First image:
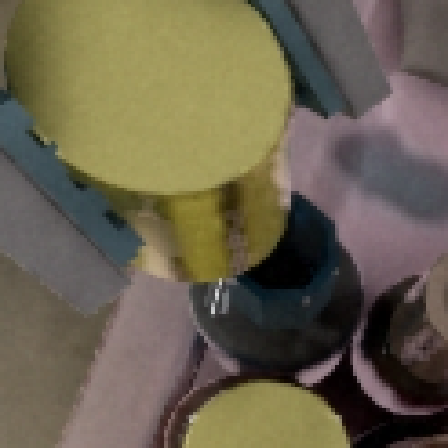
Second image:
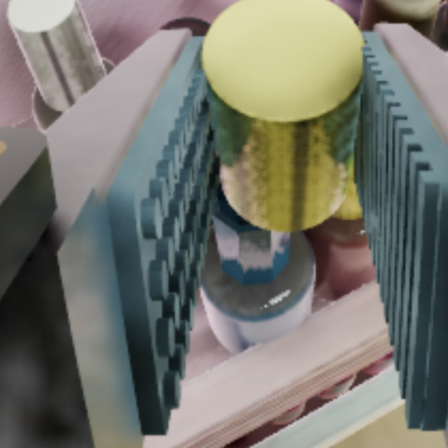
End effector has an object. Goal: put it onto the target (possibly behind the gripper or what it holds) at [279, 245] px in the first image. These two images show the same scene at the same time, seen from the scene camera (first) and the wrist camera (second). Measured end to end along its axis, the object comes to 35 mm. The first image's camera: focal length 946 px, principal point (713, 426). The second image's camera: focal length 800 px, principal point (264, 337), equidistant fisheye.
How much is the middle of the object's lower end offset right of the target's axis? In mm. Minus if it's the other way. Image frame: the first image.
-9
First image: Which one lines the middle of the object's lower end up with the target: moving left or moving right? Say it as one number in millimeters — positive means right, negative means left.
9
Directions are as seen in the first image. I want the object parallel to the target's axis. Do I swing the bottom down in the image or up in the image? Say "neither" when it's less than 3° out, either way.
neither
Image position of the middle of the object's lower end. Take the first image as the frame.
(190, 194)
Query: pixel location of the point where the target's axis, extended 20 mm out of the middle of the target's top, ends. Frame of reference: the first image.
(279, 209)
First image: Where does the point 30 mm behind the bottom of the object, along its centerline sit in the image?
(161, 96)
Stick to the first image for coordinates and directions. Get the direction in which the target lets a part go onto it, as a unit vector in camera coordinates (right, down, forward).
[-0.42, 0.04, 0.91]
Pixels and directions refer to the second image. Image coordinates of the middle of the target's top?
(249, 194)
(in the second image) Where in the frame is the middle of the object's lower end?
(285, 173)
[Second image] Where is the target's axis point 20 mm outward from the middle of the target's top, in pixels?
(245, 144)
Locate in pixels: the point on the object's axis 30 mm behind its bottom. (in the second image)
(284, 72)
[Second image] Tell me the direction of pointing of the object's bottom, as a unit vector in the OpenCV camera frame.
[0.03, 0.25, 0.97]
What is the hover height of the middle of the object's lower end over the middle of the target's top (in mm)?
22 mm
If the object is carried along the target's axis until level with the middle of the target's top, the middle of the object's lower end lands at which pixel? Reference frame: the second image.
(284, 226)
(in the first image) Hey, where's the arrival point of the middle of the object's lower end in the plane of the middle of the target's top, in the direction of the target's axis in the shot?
(204, 237)
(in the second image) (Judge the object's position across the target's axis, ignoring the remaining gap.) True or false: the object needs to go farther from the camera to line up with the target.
True
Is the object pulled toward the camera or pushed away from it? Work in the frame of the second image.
pulled
